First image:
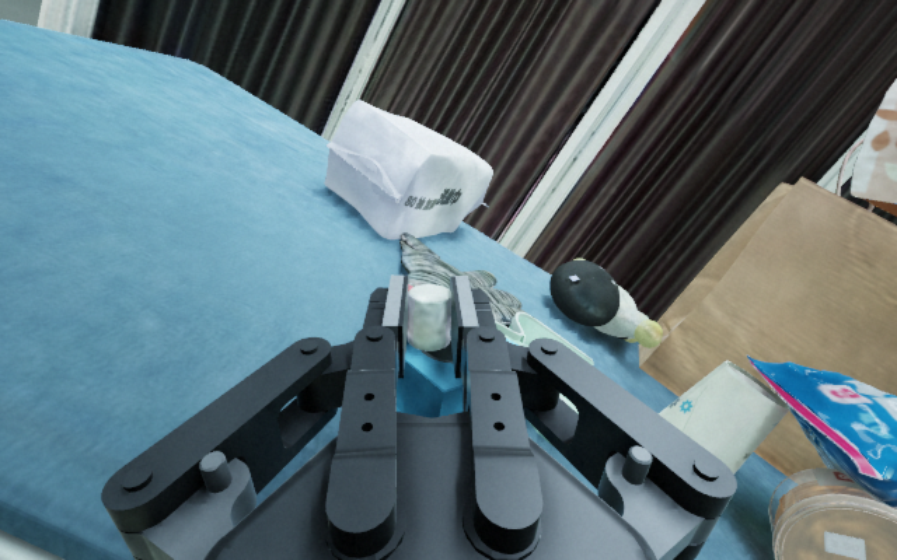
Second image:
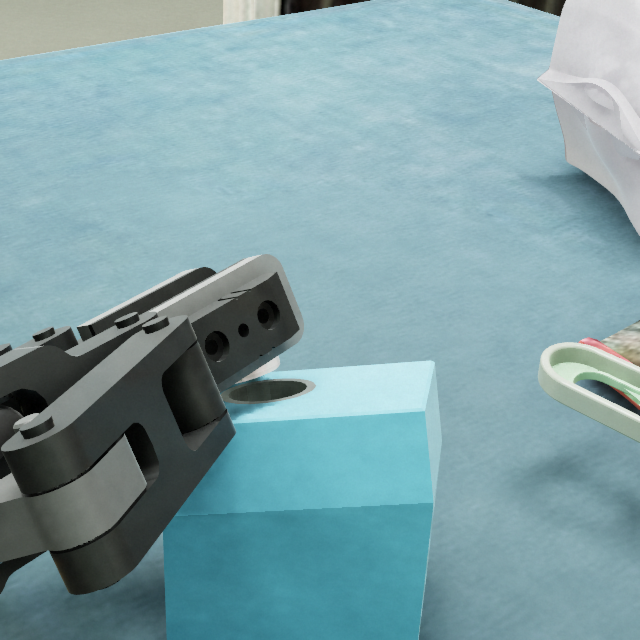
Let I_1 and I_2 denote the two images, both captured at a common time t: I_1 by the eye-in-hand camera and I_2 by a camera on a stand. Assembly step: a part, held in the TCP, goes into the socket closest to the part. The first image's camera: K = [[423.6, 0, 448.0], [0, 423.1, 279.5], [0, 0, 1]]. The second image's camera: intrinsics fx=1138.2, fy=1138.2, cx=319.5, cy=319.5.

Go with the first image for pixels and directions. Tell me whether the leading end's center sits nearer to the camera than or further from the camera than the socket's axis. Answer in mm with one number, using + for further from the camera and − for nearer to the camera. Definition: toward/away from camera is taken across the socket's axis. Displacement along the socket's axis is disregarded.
-1

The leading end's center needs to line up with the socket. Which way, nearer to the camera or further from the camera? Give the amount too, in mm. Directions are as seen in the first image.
further, 1 mm

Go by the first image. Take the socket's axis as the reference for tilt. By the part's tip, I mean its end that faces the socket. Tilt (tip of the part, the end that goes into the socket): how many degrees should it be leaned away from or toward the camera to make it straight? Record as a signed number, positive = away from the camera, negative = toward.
-6°

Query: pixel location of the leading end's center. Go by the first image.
[429, 340]

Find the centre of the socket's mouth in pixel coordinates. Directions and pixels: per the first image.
[446, 349]

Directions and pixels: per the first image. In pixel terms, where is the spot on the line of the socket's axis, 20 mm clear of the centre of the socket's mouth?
[455, 304]

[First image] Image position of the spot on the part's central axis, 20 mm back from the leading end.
[430, 295]

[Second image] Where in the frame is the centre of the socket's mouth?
[267, 390]

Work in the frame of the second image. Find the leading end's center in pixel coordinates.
[245, 375]

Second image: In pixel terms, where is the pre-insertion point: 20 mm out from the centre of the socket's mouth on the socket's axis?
[257, 306]

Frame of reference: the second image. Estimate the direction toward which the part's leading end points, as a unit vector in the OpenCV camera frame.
[0.26, 0.96, 0.13]

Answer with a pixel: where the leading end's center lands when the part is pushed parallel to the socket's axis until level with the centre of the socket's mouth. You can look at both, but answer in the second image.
[246, 387]

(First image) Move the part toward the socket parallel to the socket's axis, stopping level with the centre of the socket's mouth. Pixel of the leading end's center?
[427, 347]
